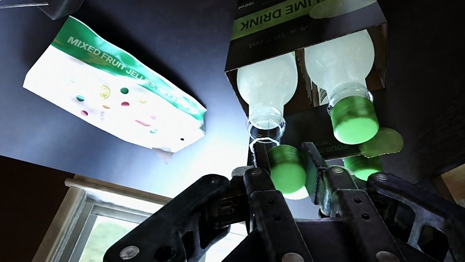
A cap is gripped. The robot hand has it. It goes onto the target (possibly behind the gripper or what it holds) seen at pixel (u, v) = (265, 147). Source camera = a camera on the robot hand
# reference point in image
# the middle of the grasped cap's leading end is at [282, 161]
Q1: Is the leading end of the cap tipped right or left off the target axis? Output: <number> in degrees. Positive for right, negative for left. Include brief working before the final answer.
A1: Leading end at [282, 161]
10 mm back along its center line: [284, 170]
If it were straight, that would be at [282, 175]
The difference has a component of 1.9 px right
At about 1.69 px/mm, that's 1.9 / 1.69 = 1.1 mm
Its back end leans asin(1.1 / 10) = 6° that way, so its leading end points left
Answer: -6

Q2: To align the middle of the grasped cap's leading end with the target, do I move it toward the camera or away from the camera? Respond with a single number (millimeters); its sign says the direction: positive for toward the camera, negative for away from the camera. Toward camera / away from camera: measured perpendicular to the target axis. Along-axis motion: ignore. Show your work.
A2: Leading end at [282, 161], target at [265, 147]
Gap along the axis ≈ 12.0 mm
Pushed straight on, it lands at [281, 146]
Its miss has a component of 0.9 px toward the camera
Scale that way ≈ 0.97 px/mm
Offset = 0.9 / 0.97 = 0.9 mm
Answer: -0.9

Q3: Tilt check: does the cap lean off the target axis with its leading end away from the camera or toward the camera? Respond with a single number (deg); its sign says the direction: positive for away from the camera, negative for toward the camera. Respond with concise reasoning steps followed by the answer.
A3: If it were straight, the cap would be seen about 54° from end-on
It's seen about 34° from end-on
Its back end leans 54 - 34 = 20° toward the camera, so its leading end points away from the camera
Answer: 20
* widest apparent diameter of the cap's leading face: 41 px
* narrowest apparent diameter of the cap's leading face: 34 px
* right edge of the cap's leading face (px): [302, 160]
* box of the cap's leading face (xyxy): [261, 143, 302, 178]
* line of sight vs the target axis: 51°
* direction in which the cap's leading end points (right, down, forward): [-0.05, -0.52, 0.85]
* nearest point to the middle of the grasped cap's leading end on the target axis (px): [264, 162]
